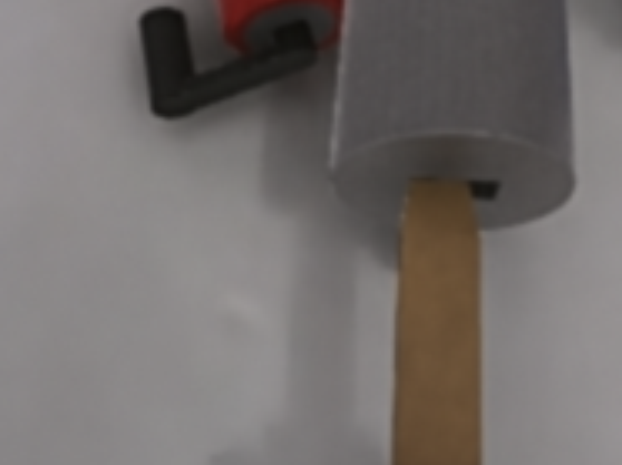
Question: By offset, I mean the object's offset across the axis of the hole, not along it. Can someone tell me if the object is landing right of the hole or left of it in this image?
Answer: It's landing left of it.
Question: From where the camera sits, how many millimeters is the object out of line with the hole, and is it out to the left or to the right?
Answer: 2.2 mm, to the left
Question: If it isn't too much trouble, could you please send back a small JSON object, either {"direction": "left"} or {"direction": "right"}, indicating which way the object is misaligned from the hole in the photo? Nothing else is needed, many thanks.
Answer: {"direction": "left"}
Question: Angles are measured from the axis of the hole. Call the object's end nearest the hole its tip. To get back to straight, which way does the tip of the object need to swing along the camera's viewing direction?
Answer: Away from the camera
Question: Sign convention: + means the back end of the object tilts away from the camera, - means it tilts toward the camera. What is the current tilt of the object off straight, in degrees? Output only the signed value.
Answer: +5
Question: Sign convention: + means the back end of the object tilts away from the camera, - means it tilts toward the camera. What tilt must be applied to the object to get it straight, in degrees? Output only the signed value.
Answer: -5
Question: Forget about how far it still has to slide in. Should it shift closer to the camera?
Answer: No
